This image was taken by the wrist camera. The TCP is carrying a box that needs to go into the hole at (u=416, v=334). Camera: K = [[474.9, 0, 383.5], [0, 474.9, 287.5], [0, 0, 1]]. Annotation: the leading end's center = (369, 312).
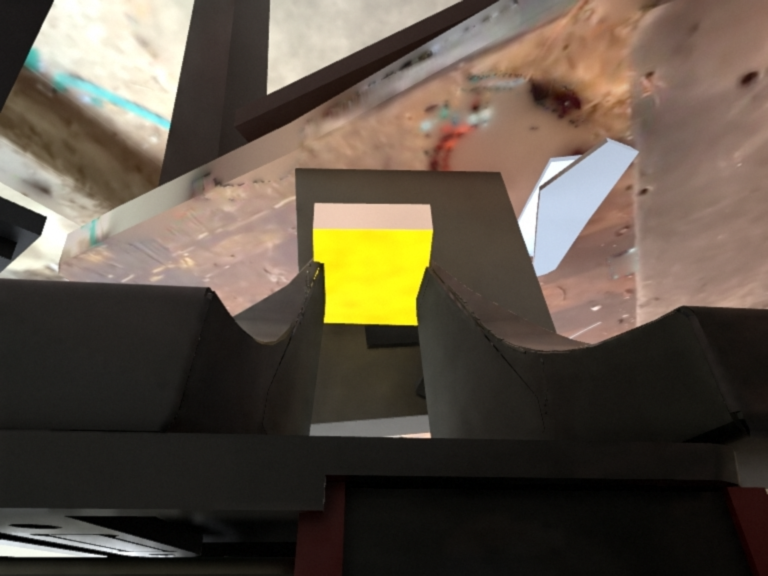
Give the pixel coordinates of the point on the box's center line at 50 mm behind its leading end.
(387, 222)
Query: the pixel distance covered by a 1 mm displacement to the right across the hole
2.7
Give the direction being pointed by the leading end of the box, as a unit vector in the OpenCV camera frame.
[-0.13, 0.53, 0.84]
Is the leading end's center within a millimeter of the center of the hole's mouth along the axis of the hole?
No
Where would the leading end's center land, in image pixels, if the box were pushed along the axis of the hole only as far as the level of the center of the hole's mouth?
(366, 324)
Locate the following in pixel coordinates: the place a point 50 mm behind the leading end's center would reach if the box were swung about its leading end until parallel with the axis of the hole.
(390, 221)
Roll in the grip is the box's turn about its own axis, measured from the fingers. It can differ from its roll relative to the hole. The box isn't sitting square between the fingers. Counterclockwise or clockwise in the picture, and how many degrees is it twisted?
Counterclockwise, 2°
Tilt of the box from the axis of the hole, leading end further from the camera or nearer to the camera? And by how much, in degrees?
0°
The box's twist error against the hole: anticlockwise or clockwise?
The twist error is clockwise.
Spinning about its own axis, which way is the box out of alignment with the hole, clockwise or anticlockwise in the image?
It's out clockwise.
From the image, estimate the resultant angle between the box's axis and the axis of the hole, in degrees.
1°
